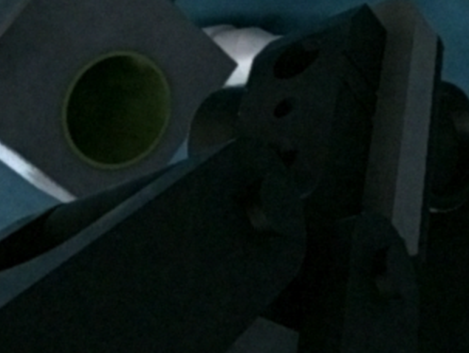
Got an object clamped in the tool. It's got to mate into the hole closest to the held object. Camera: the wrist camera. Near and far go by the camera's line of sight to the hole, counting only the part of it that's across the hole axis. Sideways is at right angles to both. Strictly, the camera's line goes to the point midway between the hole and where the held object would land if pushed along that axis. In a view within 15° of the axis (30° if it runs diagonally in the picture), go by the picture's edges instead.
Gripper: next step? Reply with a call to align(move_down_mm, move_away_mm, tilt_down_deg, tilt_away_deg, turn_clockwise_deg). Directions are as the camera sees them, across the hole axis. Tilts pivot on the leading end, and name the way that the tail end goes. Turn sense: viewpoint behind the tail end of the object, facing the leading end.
align(0.7, 1.9, 13, -6, 0)
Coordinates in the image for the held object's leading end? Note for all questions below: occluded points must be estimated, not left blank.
(231, 146)
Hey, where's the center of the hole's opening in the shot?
(118, 109)
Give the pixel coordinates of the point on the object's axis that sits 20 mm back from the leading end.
(331, 145)
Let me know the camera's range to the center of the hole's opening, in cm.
20.1 cm
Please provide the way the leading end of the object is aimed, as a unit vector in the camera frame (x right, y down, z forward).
[-0.75, 0.11, 0.66]
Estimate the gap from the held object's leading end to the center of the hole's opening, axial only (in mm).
39.4
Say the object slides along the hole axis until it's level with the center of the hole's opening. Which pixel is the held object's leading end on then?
(110, 102)
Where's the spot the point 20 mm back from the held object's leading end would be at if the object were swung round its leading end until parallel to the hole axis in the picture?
(312, 175)
